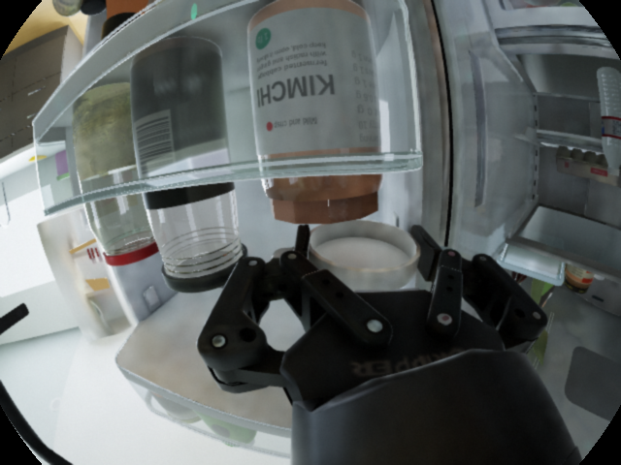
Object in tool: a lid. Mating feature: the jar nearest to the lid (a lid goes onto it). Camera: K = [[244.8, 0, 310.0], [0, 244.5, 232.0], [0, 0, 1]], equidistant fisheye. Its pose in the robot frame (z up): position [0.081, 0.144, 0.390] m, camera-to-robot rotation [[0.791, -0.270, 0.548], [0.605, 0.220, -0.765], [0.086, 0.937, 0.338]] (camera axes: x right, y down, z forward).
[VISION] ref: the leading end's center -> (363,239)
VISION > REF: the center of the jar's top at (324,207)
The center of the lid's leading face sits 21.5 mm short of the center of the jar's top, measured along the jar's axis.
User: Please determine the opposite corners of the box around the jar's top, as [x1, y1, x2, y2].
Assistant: [271, 196, 378, 224]
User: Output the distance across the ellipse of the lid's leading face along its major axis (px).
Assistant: 116 px
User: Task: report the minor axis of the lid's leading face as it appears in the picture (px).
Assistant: 52 px
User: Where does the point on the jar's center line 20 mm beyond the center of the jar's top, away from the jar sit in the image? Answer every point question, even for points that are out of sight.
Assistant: (326,237)
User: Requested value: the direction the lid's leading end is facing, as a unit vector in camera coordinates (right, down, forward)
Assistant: [0.00, -0.91, -0.41]
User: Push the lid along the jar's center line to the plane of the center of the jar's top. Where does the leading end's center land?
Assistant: (362,206)
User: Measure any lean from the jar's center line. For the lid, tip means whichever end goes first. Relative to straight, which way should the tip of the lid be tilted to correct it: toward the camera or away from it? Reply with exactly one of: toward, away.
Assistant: away
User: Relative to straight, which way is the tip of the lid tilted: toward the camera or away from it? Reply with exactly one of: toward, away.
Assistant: toward
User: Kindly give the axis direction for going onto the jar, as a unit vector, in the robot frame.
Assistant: [0.00, 0.00, -1.00]
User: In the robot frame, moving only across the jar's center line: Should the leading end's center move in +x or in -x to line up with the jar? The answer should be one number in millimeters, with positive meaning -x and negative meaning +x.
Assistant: +15
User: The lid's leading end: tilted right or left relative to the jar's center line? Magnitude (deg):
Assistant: Right, 5°
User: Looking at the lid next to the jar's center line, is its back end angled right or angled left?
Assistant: Left
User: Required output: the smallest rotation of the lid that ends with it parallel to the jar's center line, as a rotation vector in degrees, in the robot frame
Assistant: [-7, 1, 0]
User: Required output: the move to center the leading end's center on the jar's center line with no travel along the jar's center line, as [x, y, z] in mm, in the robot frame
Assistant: [-15.0, -18.2, 0.0]
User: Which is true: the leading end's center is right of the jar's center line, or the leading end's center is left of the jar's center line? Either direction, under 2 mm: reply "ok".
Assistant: Right
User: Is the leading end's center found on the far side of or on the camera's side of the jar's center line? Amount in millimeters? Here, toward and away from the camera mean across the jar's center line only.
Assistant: Can't tell exactly from this view: probably between 9 mm to the camera's side and 2 mm to the far side. I'd look again from closer, or from another side.
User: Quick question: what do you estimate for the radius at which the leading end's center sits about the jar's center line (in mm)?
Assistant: 24 mm
